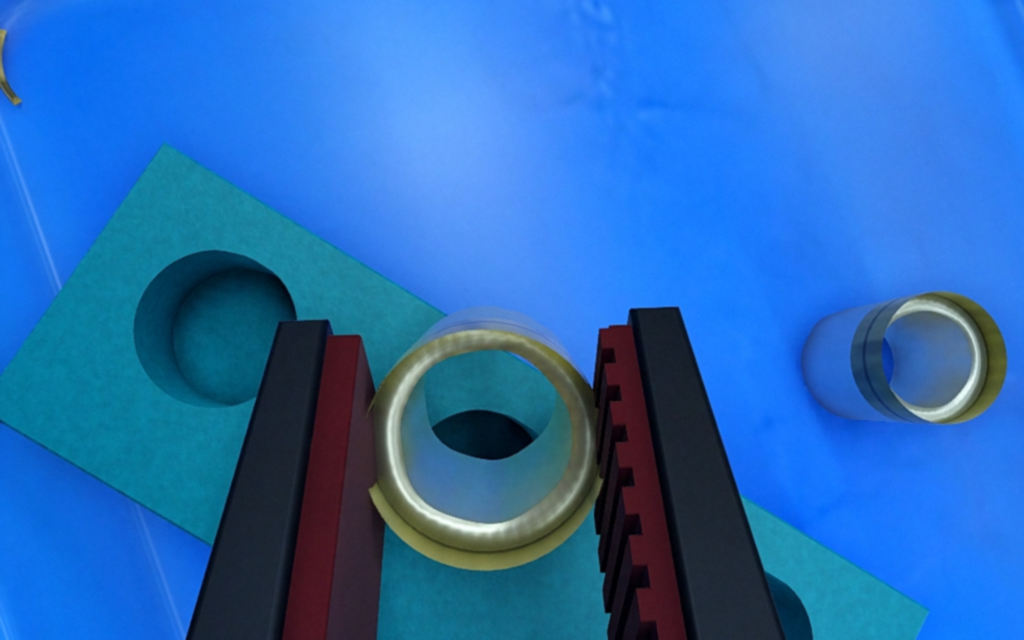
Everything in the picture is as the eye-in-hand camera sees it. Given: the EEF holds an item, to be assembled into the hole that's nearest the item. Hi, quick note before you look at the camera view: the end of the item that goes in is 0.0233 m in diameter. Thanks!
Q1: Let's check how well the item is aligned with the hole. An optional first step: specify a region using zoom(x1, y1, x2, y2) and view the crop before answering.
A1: zoom(280, 110, 810, 640)
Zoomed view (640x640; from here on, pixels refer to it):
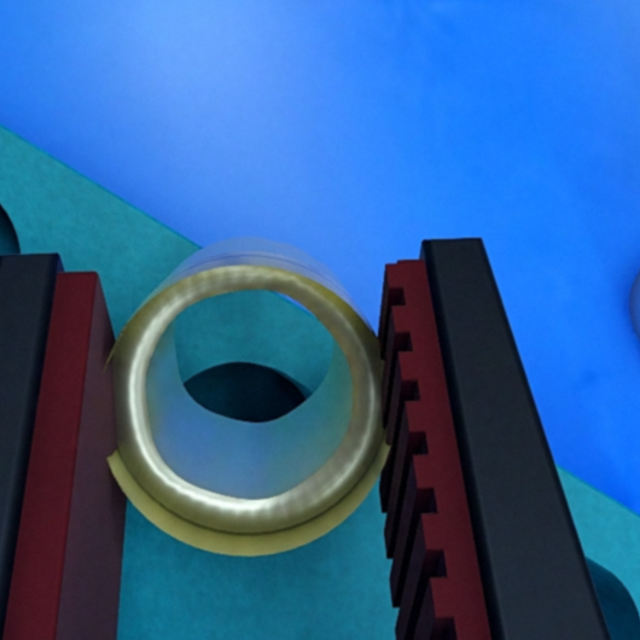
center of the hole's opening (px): (242, 456)
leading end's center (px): (252, 342)
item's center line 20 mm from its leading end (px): (249, 383)
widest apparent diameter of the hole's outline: 192 px
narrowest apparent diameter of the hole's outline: 187 px
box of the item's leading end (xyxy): [146, 235, 359, 446]
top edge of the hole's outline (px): (243, 361)
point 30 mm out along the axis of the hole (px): (261, 494)
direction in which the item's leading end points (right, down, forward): [-0.01, -0.09, 1.00]
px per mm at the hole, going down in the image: 8.0
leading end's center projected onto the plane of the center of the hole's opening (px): (243, 342)
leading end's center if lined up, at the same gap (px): (252, 476)

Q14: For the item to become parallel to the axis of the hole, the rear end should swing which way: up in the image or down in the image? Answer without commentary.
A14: up

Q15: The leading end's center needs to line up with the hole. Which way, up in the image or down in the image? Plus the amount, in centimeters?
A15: 1.44 cm down

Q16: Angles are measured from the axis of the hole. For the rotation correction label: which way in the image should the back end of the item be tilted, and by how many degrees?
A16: Right, 4.7°

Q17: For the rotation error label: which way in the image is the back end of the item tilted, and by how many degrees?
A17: Left, 4.7°
